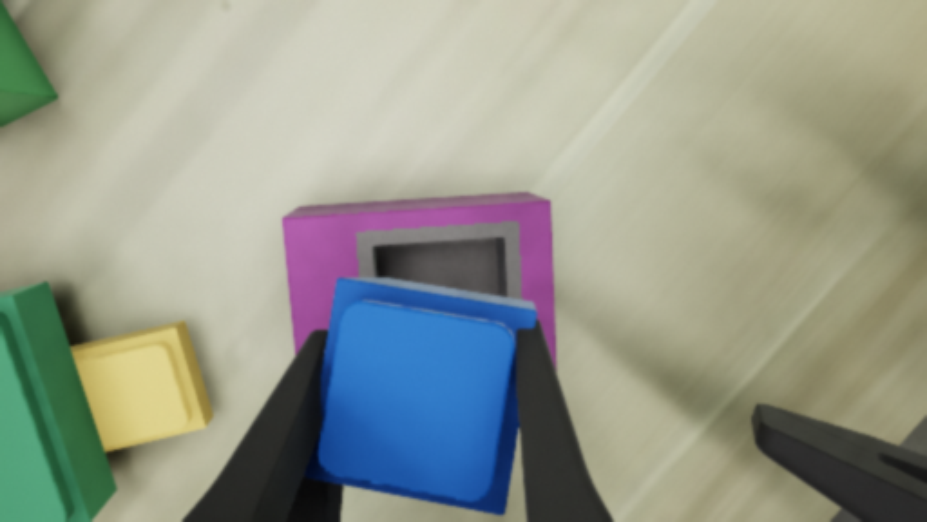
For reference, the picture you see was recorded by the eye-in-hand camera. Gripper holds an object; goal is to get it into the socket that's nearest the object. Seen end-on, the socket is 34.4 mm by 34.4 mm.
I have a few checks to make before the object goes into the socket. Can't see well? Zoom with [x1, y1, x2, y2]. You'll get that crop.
[230, 122, 630, 522]
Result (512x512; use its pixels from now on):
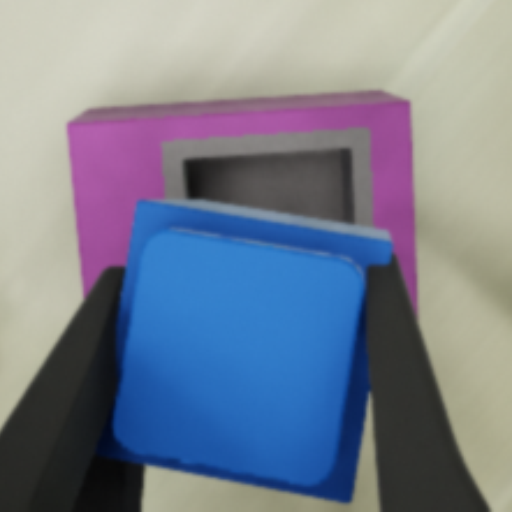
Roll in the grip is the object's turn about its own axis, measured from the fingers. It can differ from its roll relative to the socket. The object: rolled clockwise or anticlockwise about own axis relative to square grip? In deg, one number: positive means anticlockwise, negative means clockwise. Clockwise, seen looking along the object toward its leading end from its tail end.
-11
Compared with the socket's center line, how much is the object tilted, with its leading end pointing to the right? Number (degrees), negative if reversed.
10
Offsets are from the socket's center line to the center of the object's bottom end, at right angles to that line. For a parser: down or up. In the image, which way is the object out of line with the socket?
down
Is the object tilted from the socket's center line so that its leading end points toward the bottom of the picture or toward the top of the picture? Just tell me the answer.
Down
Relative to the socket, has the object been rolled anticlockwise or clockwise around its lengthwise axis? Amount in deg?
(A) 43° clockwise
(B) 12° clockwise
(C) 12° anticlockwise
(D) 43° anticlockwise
B
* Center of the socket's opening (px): (272, 236)
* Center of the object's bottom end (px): (277, 311)
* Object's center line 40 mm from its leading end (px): (240, 352)
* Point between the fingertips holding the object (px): (252, 277)
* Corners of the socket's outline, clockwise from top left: (181, 159), (351, 147), (359, 309), (194, 323)
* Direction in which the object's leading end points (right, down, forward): [0.09, 0.02, 1.00]
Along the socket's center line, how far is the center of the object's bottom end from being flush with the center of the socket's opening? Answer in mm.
Hard to tell when looking along the axis: roughly 27 to 47 mm. A side view would settle it.
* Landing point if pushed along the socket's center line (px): (264, 251)
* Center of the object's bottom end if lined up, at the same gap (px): (287, 291)
